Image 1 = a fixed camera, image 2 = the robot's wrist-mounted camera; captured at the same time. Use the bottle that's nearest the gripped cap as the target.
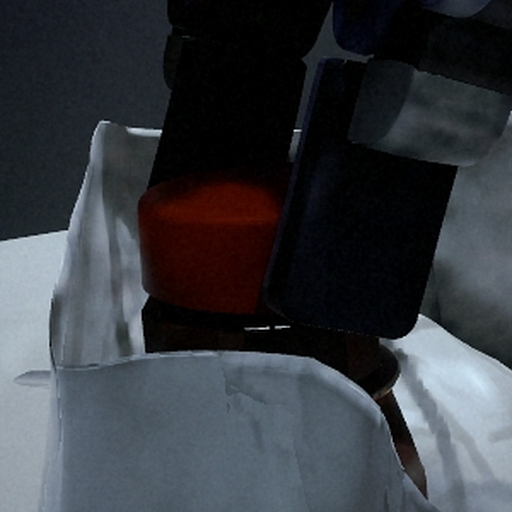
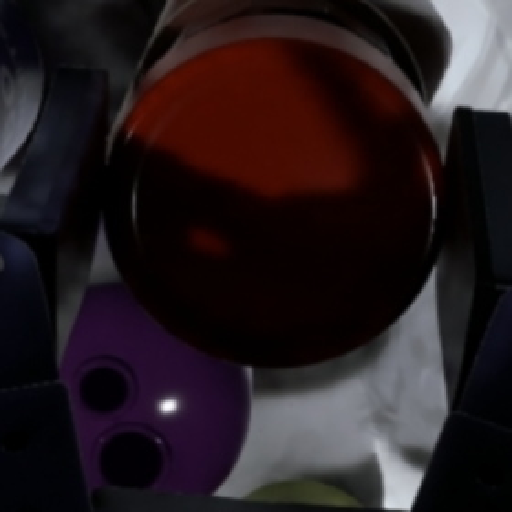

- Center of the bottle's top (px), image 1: (258, 295)
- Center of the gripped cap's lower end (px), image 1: (277, 274)
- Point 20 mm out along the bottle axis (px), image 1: (246, 174)
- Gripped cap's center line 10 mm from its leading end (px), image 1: (274, 213)
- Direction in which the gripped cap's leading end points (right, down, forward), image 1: [0.08, 0.98, 0.18]
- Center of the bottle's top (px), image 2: (278, 143)
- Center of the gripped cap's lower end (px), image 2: (275, 175)
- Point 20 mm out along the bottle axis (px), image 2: (278, 183)
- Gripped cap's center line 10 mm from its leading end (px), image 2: (275, 199)
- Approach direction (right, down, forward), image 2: [0.01, -0.17, 0.99]
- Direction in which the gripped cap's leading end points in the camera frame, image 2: [0.01, -0.21, 0.98]
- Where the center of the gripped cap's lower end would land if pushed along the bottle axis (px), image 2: (275, 170)
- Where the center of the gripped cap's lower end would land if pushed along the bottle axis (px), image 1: (279, 291)
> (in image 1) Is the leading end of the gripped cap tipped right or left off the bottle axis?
Left
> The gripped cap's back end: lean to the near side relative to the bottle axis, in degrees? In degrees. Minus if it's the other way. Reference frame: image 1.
-1
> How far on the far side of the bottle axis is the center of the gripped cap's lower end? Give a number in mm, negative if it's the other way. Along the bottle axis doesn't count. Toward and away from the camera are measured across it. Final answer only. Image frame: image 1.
1
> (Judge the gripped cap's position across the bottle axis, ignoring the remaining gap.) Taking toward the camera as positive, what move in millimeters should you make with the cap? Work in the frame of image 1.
1 mm
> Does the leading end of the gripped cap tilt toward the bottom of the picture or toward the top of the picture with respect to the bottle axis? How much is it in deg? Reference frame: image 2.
2° up
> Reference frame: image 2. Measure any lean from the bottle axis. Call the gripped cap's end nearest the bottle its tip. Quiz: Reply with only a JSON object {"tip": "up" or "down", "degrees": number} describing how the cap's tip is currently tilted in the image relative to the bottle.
{"tip": "up", "degrees": 2}
